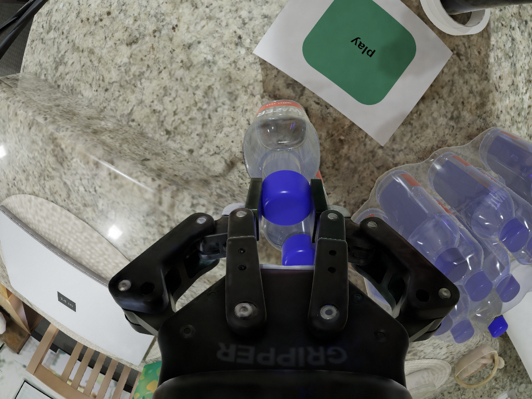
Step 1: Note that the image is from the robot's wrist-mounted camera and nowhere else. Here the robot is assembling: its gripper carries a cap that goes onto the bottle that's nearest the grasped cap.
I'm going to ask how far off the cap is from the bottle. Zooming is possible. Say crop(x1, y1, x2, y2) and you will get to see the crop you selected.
crop(230, 140, 330, 240)
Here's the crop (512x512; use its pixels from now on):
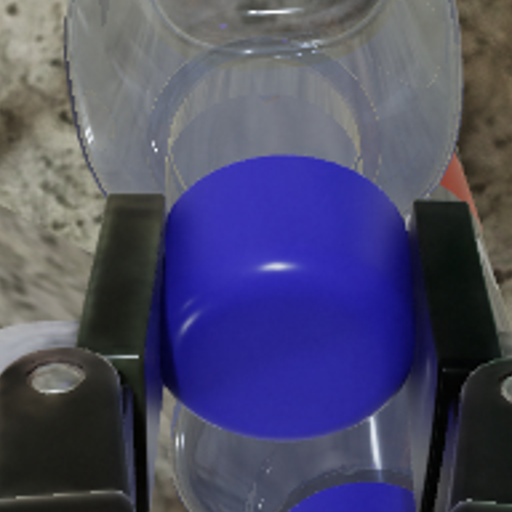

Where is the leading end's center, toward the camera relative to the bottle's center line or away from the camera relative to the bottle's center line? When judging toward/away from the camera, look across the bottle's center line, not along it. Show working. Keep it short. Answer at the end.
Leading end at [284, 253], bottle at [263, 188]
Gap along the axis ≈ 6.5 mm
Pushed straight on, it lands at [283, 231]
Its miss has a component of 42.2 px away from the camera
Scale that way ≈ 7.2 px/mm
Offset = 42.2 / 7.2 = 5.9 mm
Answer: away

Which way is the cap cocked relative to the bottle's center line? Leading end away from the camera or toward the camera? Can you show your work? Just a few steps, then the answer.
Leading end at [284, 253]
20 mm back along its center line: [284, 369]
If it were straight, that would be at [285, 331]
The difference has a component of 41.6 px away from the camera
At about 7.77 px/mm, that's 41.6 / 7.77 = 5.4 mm
Its tail end leans asin(5.4 / 20) = 16° that way, so its leading end points toward the camera
Answer: toward

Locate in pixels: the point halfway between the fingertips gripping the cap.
[284, 260]

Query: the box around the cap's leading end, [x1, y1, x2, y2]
[159, 153, 409, 341]

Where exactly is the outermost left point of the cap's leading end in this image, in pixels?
[158, 252]

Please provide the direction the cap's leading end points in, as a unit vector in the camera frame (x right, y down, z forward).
[0.05, -0.69, 0.73]
